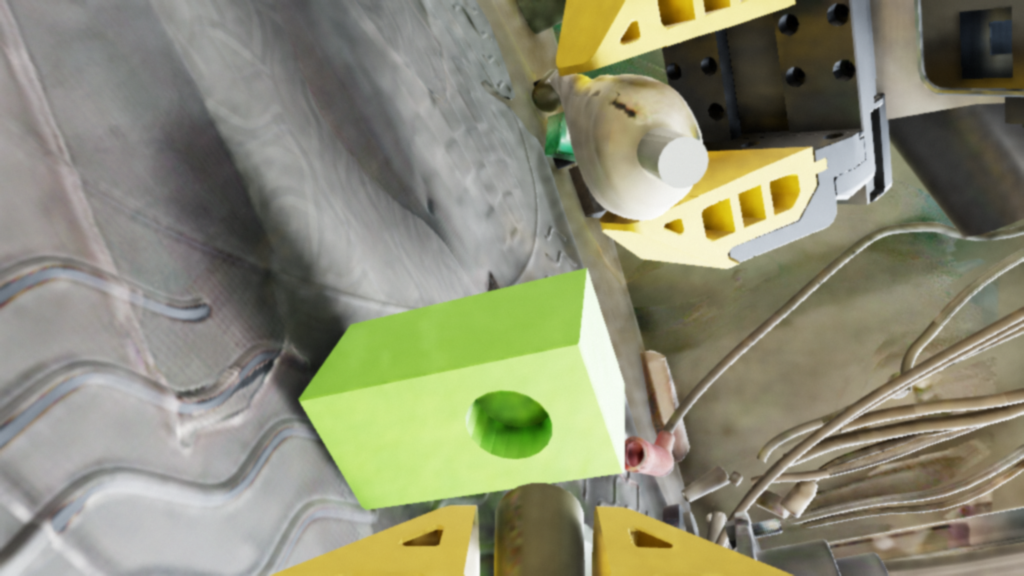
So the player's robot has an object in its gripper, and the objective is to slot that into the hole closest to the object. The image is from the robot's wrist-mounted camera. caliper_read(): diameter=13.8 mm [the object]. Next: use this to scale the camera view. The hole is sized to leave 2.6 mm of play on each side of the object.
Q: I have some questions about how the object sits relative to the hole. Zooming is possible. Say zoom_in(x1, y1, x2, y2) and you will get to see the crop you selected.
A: zoom_in(310, 66, 820, 576)
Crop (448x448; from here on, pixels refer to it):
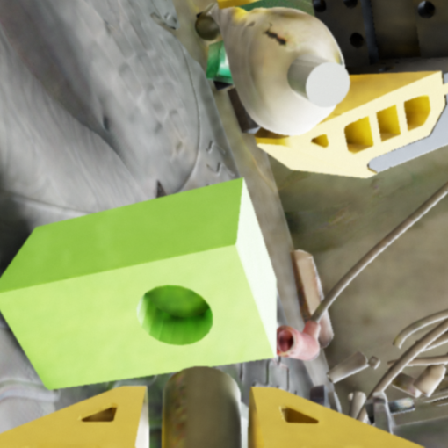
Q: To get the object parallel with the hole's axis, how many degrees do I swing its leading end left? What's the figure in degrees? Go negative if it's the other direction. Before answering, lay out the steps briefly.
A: Leading end at (201, 393)
10 mm back along its center line: (201, 440)
If it were straight, that would be at (194, 441)
The difference has a component of 6.7 px right
At about 6.14 px/mm, that's 6.7 / 6.14 = 1.1 mm
Its back end leans asin(1.1 / 10) = 6° that way, so its leading end points left
=> -6
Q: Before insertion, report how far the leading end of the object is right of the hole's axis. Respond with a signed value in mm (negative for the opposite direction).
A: +8.4
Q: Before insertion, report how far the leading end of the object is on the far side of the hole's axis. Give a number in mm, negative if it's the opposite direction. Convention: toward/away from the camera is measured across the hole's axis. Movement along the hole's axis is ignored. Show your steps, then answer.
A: Leading end at (201, 393), hole at (174, 316)
Gap along the axis ≈ 34.5 mm
Pushed straight in, it lands at (217, 278)
Its miss has a component of 45.9 px closer to the camera
Scale that way ≈ 3.27 px/mm
Offset = 45.9 / 3.27 = 14.0 mm
=> -14.0
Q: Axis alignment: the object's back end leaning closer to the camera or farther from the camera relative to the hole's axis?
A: closer
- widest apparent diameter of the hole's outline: 77 px
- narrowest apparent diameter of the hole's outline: 58 px
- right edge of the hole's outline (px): (212, 323)
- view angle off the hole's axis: 42°
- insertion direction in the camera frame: [0.15, -0.47, 0.87]
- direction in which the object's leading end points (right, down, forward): [0.03, -0.44, 0.89]
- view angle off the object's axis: 46°
